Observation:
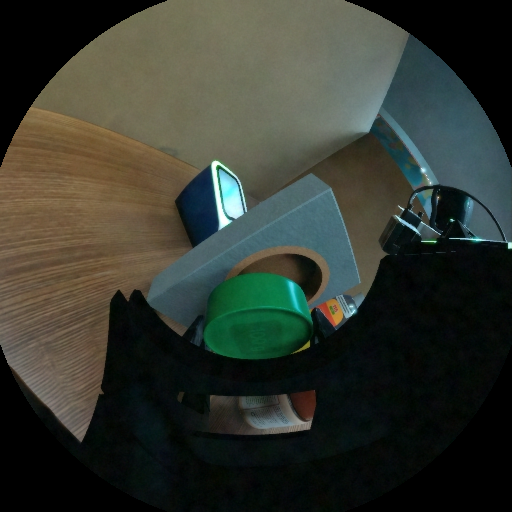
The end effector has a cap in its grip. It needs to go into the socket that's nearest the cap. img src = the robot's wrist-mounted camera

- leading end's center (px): (256, 310)
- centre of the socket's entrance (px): (278, 290)
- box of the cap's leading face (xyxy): [206, 272, 305, 335]
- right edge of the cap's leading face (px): (305, 301)
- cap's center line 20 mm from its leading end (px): (258, 335)
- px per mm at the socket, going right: 1.4
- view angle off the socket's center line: 52 degrees
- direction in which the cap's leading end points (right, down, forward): [-0.06, -0.58, 0.81]
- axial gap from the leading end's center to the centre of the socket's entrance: 1.46 cm
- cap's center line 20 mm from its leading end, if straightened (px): (260, 336)
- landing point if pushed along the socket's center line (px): (254, 293)
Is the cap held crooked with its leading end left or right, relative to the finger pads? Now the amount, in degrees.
left, 2 degrees
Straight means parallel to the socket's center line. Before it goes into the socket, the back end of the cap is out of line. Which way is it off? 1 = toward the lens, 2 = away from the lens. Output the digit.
1
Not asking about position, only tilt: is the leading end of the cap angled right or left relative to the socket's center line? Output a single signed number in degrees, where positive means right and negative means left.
+3
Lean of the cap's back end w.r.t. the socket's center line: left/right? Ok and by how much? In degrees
left, 3 degrees
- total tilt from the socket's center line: 6 degrees
